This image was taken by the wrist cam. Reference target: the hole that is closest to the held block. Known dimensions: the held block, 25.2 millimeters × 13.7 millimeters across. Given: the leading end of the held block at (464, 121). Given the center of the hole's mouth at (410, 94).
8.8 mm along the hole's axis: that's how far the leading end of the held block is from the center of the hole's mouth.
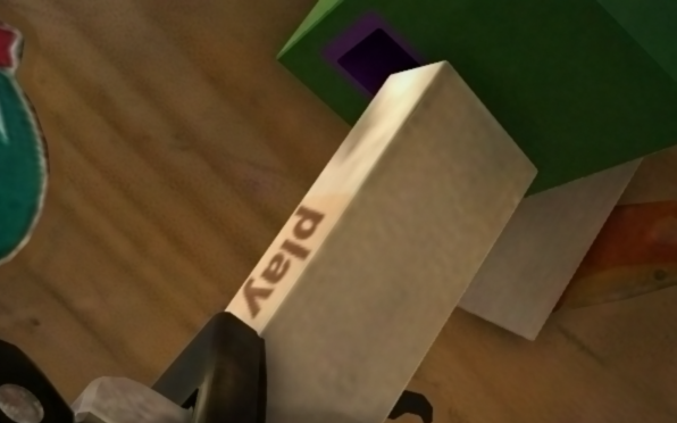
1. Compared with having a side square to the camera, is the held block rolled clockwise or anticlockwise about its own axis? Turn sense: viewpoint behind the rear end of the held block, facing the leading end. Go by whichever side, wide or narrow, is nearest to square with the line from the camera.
Clockwise
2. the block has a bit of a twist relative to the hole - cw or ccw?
cw
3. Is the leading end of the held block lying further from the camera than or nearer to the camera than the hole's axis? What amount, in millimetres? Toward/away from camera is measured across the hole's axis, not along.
13 mm nearer
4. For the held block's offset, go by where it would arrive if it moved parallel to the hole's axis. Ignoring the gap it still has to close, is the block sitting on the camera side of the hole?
Yes
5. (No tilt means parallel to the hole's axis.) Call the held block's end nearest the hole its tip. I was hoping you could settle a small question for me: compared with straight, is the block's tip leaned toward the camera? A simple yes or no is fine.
Yes
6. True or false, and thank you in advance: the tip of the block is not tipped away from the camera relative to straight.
True
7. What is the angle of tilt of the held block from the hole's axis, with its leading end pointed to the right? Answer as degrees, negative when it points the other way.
1.1
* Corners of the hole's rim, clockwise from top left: (335, 60), (379, 26), (489, 130), (438, 155)
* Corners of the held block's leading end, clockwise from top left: (389, 73), (447, 57), (540, 170), (479, 176)
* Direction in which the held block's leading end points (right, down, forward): [0.56, -0.79, 0.27]
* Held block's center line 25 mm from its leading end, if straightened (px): (391, 239)
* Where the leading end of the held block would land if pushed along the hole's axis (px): (488, 83)
